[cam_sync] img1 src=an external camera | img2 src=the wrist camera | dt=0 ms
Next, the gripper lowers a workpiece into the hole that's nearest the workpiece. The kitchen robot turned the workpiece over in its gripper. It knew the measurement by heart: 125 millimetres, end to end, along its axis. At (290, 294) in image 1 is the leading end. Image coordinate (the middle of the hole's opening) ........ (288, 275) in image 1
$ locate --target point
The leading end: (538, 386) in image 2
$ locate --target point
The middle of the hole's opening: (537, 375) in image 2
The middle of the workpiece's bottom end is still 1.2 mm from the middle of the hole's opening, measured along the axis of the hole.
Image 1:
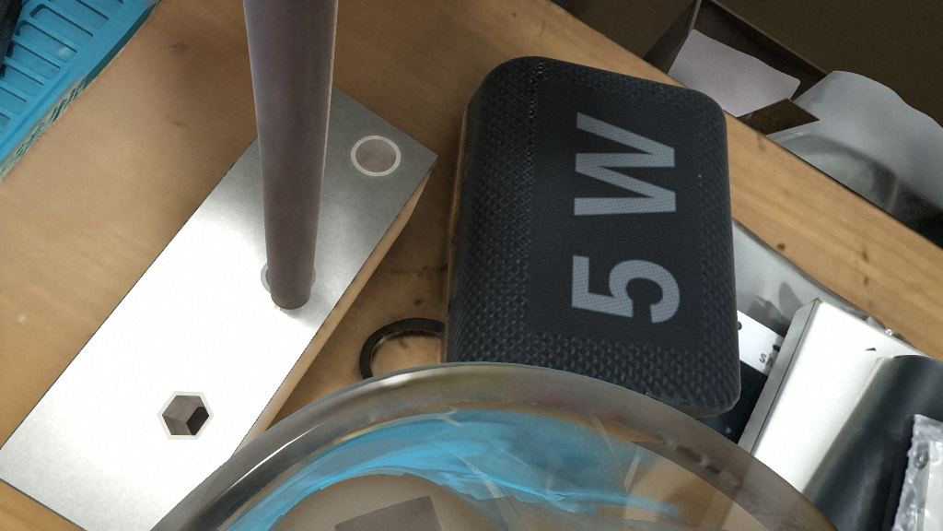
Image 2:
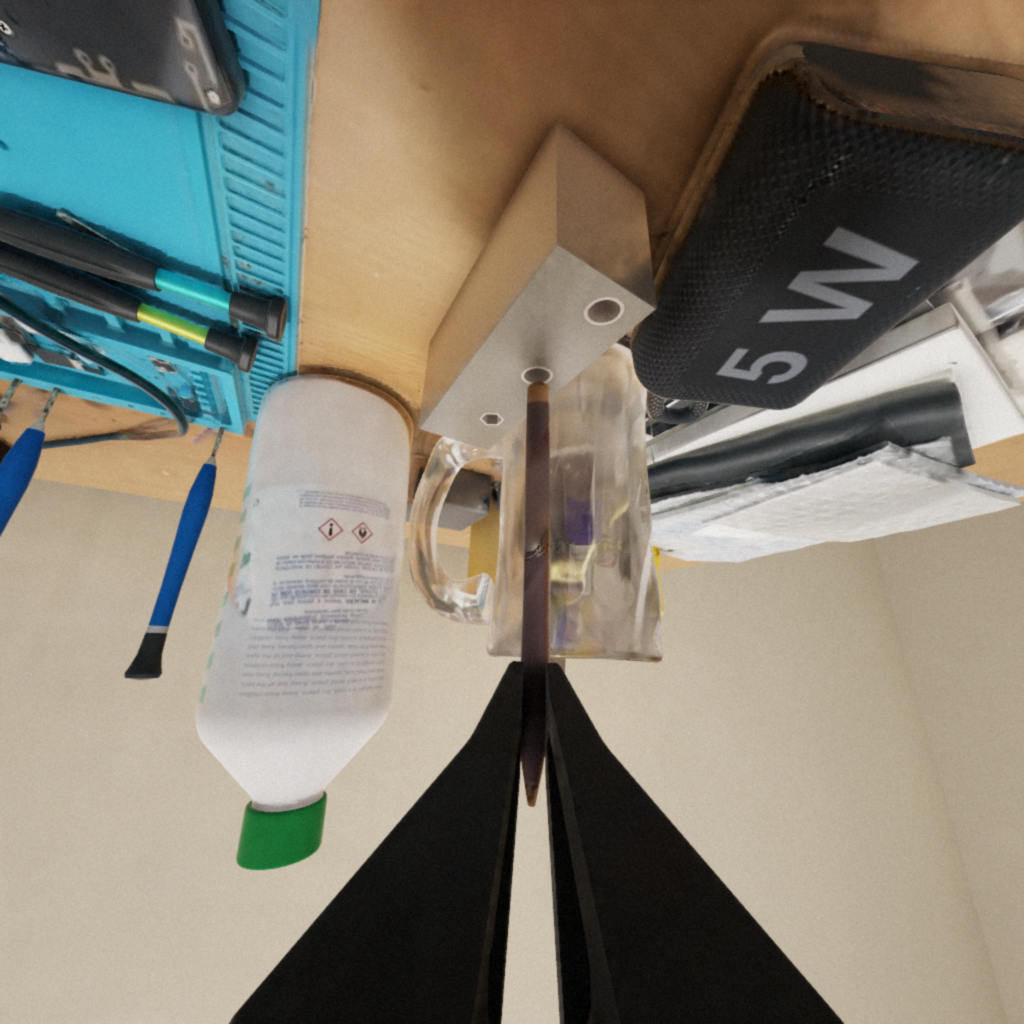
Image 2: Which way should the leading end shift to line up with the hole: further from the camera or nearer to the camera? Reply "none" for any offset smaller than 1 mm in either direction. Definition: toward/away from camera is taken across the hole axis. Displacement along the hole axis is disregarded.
nearer
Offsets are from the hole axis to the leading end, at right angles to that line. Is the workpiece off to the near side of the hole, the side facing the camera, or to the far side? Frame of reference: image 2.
far
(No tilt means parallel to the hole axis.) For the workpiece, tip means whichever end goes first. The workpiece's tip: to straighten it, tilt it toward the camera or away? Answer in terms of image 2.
Toward, by 3°.
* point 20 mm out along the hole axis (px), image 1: (287, 247)
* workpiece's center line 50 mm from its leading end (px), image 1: (290, 194)
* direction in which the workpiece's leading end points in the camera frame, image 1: [-0.24, 0.31, 0.92]
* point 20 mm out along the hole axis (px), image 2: (536, 425)
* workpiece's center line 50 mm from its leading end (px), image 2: (536, 516)
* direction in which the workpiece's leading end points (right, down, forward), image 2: [0.04, -0.92, 0.39]
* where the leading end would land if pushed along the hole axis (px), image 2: (538, 383)
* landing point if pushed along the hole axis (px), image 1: (290, 295)
